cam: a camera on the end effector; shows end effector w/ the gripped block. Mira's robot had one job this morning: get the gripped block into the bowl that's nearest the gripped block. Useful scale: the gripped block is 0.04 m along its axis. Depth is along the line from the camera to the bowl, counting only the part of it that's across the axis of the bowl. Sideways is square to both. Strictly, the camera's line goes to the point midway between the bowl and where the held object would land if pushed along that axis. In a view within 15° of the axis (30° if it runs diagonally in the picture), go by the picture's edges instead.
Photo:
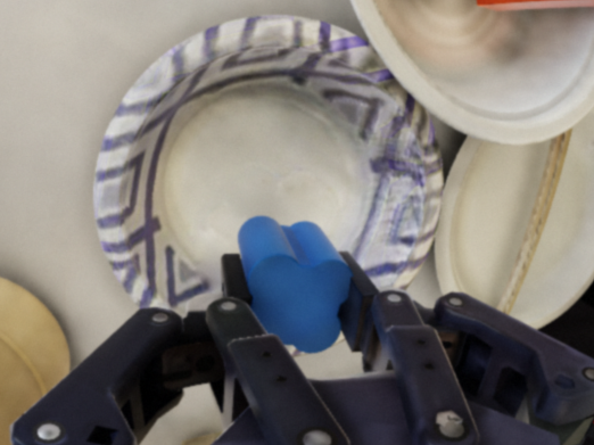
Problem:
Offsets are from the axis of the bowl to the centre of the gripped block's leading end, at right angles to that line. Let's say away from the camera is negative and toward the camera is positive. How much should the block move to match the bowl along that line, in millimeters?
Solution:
+19.0 mm
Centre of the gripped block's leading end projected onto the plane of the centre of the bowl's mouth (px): (277, 258)
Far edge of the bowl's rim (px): (332, 330)
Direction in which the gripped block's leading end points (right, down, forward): [0.02, -0.22, 0.98]
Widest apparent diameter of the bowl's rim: 304 px
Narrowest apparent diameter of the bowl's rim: 292 px
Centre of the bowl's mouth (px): (280, 208)
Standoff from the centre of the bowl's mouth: 1.9 mm
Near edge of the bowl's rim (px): (211, 61)
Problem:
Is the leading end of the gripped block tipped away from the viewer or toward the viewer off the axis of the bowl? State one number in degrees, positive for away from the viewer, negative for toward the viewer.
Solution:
-1
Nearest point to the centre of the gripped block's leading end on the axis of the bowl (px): (281, 210)
